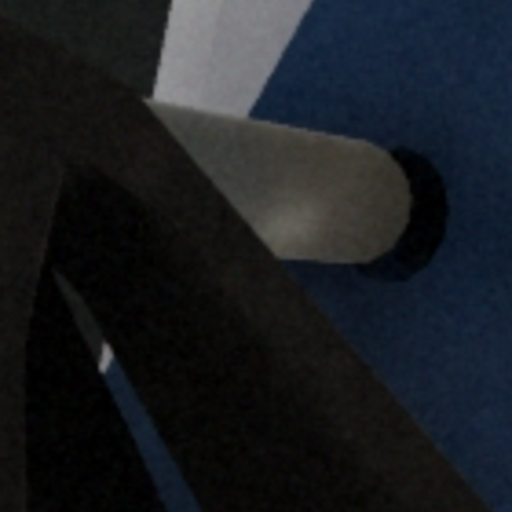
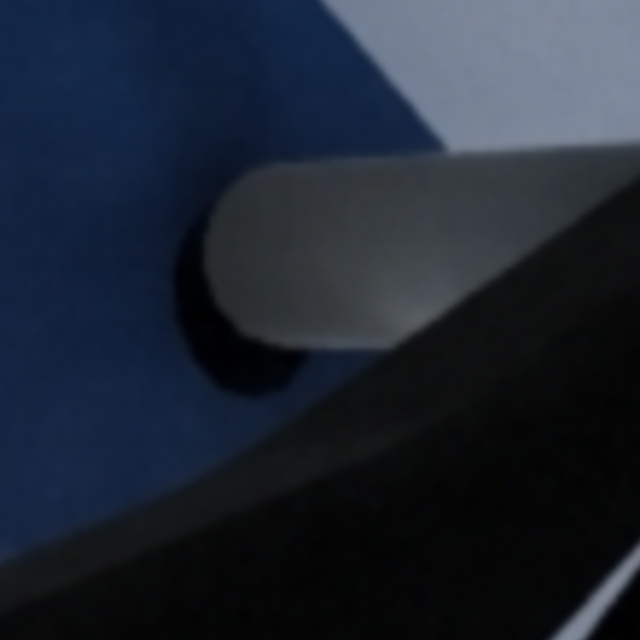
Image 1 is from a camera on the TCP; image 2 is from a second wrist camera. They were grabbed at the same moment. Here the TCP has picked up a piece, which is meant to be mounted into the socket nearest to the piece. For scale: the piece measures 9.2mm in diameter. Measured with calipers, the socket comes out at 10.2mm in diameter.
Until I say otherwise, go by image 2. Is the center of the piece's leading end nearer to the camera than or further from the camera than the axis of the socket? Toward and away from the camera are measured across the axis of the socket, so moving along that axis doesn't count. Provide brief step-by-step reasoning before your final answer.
Image 2: leading end at (266, 254), socket at (245, 299)
Image 1: leading end at (361, 202), socket at (391, 214)
Let g be the gap along the axis, d the offset away from image 2's camera, and s the offset downward in image 2
s ≈ -2.0 mm
In image 2 it looks 1.5 mm out along the axis: 0.73 g + 0.69 d + 0.01 s = 1.5
In image 1 it looks -0.4 mm across the axis (down is positive): -0.9 d - 0.43 s = -0.4
Solving: g = 0.8 mm, d = 1.4 mm
Final answer: further
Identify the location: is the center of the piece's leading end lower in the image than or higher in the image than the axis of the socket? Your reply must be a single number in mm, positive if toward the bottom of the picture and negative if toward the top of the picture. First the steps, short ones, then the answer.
Leading end at (266, 254), socket at (245, 299)
Gap along the axis ≈ 0.8 mm
Pushed straight in, it lands at (255, 257)
Its miss has a component of 38.9 px toward the top of the picture
Scale that way ≈ 19.75 px/mm
Offset = 38.9 / 19.75 = 2.0 mm
Final answer: -2.0
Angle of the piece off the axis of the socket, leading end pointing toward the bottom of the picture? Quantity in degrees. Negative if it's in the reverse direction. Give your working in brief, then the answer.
Leading end at (266, 254)
10 mm back along its center line: (404, 251)
If it were straight, that would be at (416, 223)
The difference has a component of 25.3 px toward the bottom of the picture
At about 20.94 px/mm, that's 25.3 / 20.94 = 1.2 mm
Its rear end leans asin(1.2 / 10) = 7° that way, so its leading end points toward the top of the picture
Final answer: -7
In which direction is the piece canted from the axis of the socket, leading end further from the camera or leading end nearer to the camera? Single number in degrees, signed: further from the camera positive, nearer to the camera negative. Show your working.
If it were straight, the piece would be seen about 47° from end-on
It's seen about 41° from end-on
Its rear end leans 47 - 41 = 6° nearer to the camera, so its leading end points further from the camera
Final answer: 6
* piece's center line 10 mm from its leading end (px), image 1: (285, 192)
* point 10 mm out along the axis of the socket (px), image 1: (300, 193)
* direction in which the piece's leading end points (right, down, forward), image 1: [0.67, 0.14, 0.73]
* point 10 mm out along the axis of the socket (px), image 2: (394, 269)
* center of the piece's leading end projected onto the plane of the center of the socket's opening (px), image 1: (368, 204)
